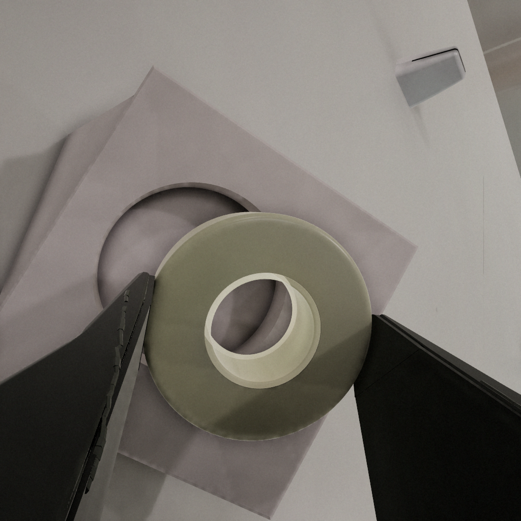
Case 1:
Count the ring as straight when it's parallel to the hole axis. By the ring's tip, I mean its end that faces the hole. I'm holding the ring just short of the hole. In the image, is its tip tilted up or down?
Up
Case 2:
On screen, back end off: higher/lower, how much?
Lower, 4.3°
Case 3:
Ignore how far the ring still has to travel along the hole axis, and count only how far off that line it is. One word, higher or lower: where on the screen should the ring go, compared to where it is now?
higher
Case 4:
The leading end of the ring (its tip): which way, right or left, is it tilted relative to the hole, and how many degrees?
Right, 3.4°
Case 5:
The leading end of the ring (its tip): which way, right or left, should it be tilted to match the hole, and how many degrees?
Left, 3.4°
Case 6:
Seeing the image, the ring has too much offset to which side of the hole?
The right
